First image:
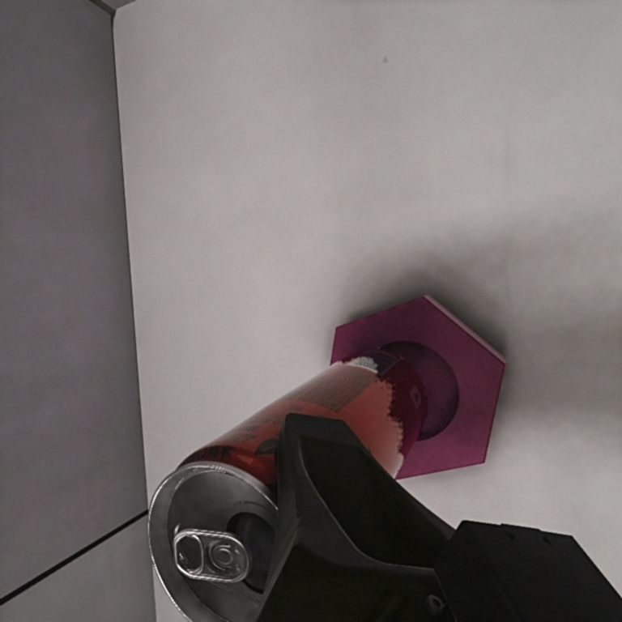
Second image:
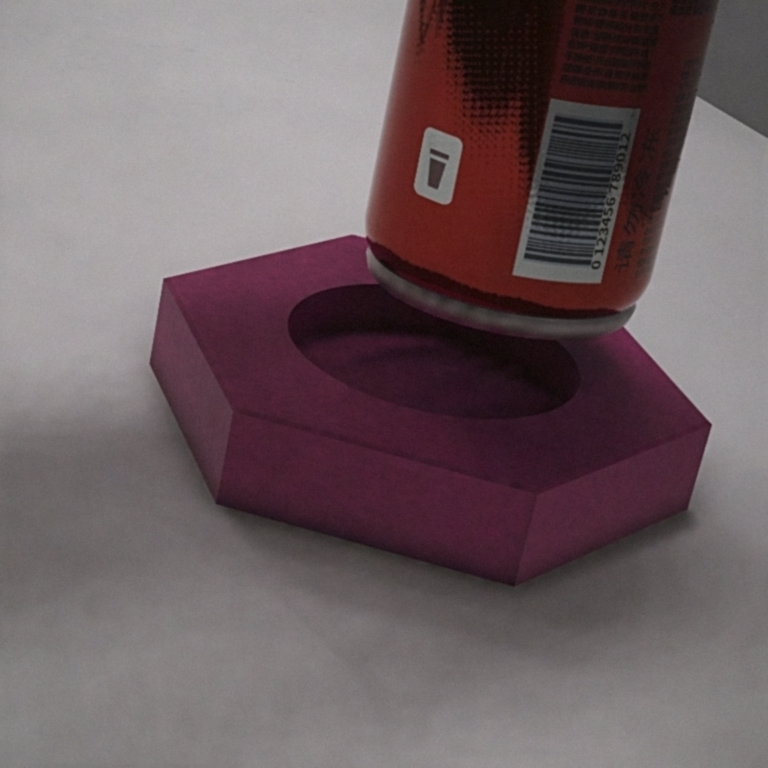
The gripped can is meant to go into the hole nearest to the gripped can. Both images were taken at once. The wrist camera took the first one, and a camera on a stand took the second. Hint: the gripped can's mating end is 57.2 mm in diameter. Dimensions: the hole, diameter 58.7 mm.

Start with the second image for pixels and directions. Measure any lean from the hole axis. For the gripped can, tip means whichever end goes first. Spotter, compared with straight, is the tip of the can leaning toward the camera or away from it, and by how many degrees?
Toward the camera, 4°
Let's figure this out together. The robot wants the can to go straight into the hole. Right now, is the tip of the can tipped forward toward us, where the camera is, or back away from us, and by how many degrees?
Forward toward us, 4 degrees.
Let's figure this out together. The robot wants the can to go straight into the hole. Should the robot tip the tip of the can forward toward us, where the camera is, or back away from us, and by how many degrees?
Back away from us, 4 degrees.
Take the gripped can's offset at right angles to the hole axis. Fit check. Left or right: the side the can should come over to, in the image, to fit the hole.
Left
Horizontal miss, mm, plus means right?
9.6 mm
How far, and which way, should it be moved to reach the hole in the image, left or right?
9.6 mm left
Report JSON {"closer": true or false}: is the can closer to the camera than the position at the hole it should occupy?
{"closer": false}
